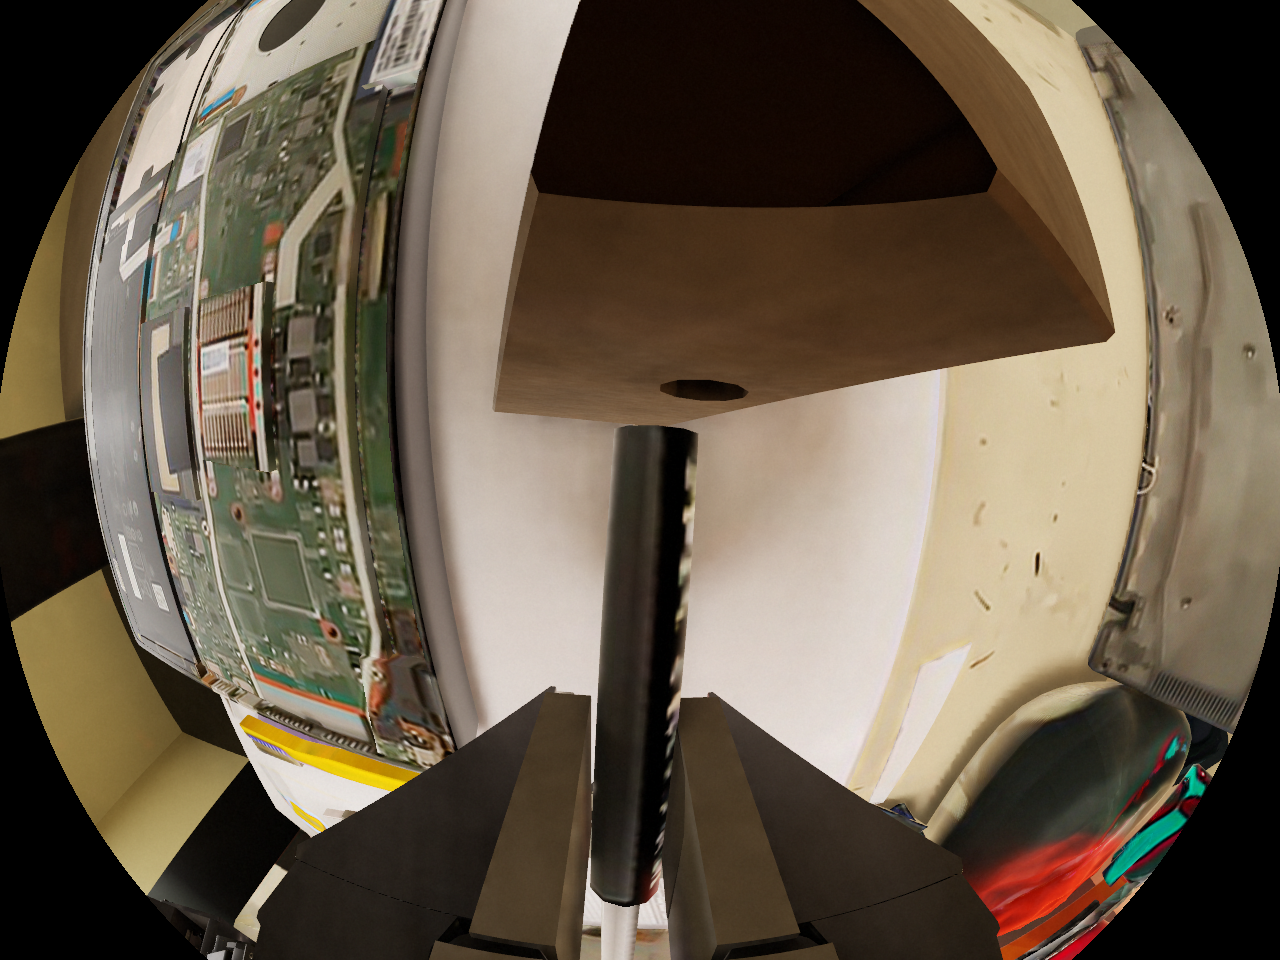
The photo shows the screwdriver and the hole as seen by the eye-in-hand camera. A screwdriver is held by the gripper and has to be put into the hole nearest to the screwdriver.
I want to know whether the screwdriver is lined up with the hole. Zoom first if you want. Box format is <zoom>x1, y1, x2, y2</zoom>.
<zoom>450, 310, 900, 760</zoom>
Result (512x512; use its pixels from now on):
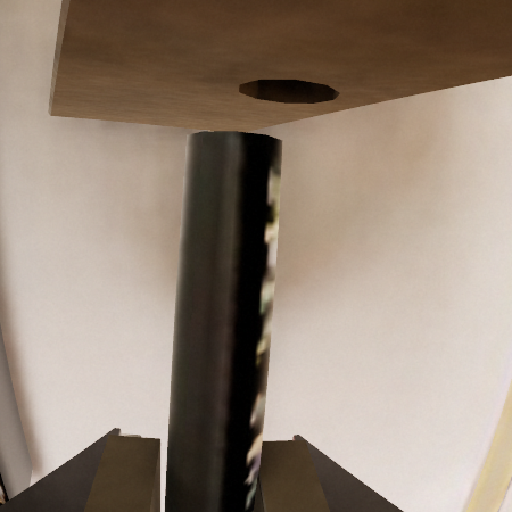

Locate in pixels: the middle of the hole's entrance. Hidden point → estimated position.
(289, 92)

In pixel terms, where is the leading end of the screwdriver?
(236, 137)

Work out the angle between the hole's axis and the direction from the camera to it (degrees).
78°

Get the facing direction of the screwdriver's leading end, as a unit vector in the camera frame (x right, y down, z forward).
[0.06, -1.00, -0.02]

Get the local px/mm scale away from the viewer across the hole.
2.1

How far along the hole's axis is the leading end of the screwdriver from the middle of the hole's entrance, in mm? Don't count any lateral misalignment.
4.9 mm

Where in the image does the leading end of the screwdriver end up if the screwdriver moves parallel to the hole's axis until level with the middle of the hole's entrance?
(239, 88)

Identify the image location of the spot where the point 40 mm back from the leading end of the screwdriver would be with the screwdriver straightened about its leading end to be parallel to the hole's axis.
(211, 501)

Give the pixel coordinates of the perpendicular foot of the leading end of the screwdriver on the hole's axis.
(287, 140)

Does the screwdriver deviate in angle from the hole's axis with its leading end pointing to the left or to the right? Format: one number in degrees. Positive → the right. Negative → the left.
0

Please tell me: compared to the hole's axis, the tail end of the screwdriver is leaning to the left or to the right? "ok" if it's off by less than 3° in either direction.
ok

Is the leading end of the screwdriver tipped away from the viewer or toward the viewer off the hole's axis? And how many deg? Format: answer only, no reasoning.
Toward, 1°
